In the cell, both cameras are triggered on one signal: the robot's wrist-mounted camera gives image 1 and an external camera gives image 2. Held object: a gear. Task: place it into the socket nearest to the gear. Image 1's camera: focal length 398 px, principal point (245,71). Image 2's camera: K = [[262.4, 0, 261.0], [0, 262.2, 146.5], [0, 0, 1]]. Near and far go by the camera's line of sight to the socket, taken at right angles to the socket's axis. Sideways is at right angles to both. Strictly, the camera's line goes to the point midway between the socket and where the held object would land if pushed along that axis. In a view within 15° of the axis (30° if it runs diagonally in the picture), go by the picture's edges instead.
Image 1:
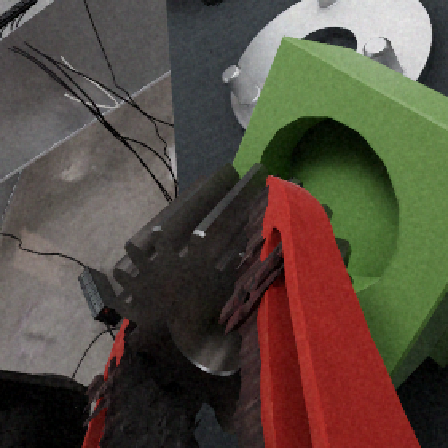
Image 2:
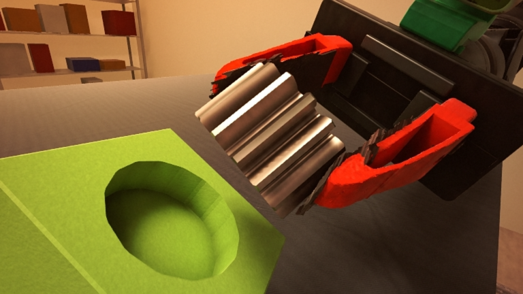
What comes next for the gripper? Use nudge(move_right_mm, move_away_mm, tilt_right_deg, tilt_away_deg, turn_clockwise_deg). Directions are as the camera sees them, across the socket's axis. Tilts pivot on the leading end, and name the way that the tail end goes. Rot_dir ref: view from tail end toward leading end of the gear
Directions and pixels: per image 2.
nudge(-5.0, -3.6, -11, -25, 0)
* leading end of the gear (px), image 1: (261,245)
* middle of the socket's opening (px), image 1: (316,201)
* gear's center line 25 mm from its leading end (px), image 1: (205,334)
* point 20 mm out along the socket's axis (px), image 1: (267,214)
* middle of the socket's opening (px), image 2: (181,211)
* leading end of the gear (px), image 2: (238,166)
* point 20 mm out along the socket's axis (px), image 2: (215,169)
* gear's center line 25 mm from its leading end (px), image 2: (297,117)
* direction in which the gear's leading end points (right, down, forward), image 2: [-0.77, 0.63, -0.11]
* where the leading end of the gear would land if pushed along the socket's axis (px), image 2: (197,214)
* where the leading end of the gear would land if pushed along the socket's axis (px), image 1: (321,225)
